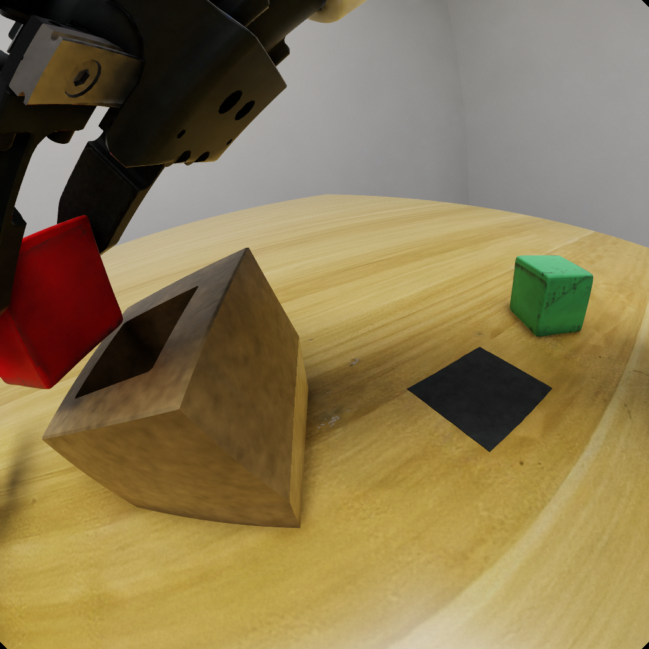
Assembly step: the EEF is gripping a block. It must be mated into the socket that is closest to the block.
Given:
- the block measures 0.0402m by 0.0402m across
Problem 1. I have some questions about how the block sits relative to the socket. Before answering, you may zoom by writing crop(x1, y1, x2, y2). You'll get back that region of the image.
crop(0, 190, 340, 530)
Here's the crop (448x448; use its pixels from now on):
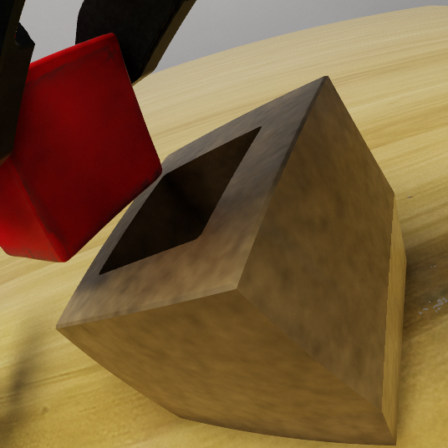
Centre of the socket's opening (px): (176, 198)
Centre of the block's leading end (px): (80, 216)
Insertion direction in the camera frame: [0.37, 0.74, 0.56]
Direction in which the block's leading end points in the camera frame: [0.16, 0.87, 0.47]
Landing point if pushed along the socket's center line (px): (106, 245)
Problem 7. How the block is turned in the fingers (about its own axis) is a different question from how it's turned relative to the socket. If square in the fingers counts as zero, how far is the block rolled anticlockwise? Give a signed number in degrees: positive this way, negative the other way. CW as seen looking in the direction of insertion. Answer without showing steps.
-5
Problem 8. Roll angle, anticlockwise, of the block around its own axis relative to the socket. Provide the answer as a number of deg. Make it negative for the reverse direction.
-6
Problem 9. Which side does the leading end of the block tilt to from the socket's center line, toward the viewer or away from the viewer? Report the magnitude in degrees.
Away, 6°
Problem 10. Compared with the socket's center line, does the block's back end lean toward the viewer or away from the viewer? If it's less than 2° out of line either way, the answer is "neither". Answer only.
Toward
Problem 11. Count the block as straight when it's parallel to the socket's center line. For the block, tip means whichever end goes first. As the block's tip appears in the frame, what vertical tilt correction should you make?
Tip tilted up
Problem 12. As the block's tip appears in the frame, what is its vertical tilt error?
Tip tilted down
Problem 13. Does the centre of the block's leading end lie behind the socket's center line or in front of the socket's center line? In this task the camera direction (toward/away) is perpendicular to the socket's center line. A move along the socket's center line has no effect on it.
Behind
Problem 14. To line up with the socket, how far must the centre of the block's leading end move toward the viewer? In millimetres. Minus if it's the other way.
18
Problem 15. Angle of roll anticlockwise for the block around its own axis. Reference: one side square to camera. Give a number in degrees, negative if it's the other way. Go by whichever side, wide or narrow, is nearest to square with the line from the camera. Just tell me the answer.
28
